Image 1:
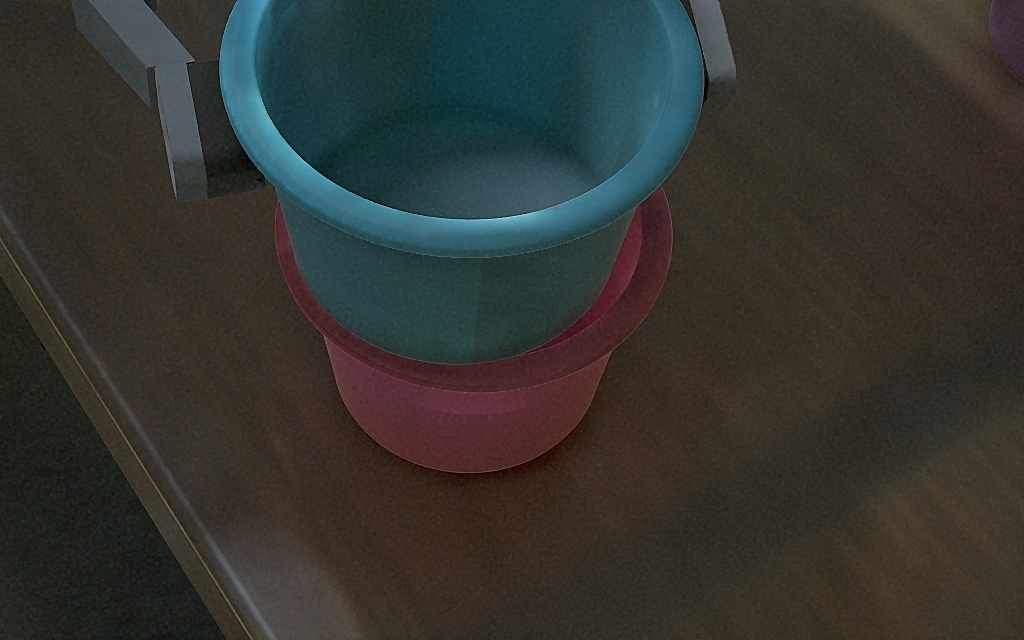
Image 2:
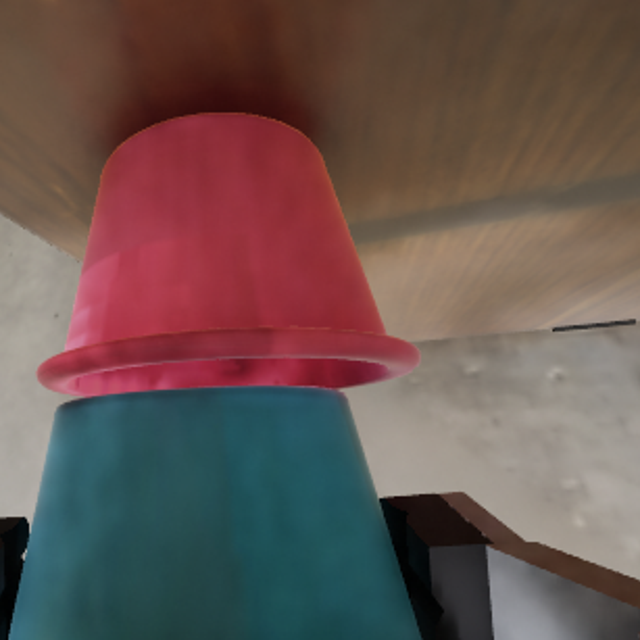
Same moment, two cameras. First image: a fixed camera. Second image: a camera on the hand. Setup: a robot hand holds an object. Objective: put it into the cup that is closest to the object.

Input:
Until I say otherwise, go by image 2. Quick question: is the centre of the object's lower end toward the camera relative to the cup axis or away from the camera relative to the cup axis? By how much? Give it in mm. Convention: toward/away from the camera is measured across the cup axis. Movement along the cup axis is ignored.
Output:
4 mm away
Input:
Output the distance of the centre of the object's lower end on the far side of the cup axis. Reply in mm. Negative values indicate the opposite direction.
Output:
4
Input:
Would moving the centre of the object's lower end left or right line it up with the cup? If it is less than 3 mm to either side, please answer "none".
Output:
right
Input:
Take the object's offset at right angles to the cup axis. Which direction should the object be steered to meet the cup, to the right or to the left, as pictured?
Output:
It should be steered to the right.
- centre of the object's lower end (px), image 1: (454, 232)
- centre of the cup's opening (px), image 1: (474, 217)
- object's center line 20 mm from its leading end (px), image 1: (458, 159)
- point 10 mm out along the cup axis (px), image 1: (476, 181)
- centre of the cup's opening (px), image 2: (224, 385)
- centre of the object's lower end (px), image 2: (200, 400)
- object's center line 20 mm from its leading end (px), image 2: (206, 516)
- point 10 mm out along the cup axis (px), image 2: (228, 441)
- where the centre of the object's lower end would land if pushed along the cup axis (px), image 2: (200, 388)
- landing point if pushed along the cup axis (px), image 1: (454, 240)
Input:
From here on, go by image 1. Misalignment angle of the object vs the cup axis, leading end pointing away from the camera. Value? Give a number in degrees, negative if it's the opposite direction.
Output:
0
